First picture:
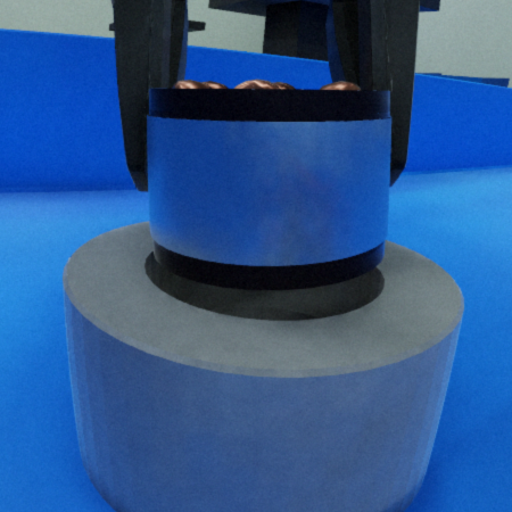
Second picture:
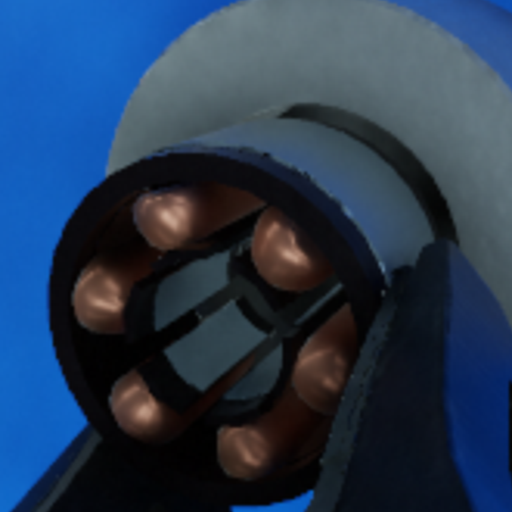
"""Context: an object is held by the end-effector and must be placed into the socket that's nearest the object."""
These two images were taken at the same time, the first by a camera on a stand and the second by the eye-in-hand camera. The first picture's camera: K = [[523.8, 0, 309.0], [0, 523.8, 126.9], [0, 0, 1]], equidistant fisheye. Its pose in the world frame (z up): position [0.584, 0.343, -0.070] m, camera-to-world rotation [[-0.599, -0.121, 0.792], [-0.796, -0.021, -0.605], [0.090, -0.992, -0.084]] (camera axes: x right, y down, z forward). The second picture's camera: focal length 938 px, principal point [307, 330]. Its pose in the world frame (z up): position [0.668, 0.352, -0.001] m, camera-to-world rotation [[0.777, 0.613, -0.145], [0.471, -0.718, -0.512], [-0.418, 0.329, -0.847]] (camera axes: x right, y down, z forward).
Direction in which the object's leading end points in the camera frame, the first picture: [-0.01, 1.00, 0.07]
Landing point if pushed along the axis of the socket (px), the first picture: [267, 267]
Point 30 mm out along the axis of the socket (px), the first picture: [281, 70]
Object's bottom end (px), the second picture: [297, 271]
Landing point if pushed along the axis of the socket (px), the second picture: [309, 263]
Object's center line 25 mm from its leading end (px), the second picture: [201, 343]
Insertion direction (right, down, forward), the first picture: [-0.09, 0.99, 0.08]
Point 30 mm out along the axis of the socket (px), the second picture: [175, 350]
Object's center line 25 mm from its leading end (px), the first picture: [269, 82]
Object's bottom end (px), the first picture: [268, 247]
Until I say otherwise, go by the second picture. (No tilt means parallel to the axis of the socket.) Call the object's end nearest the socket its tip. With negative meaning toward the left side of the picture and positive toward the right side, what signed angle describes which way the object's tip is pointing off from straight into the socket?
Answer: -4.2°
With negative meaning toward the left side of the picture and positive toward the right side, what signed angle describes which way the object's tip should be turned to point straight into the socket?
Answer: +4.2°
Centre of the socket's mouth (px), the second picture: [311, 261]
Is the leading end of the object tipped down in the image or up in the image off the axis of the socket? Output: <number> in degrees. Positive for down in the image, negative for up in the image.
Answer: +1.0
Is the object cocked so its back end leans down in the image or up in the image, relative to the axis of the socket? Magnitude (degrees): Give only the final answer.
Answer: Up, 1.0°
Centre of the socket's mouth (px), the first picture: [265, 267]
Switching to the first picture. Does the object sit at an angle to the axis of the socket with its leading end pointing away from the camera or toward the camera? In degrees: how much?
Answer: Toward, 0.8°
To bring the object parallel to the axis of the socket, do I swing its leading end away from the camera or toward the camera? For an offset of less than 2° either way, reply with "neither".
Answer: neither
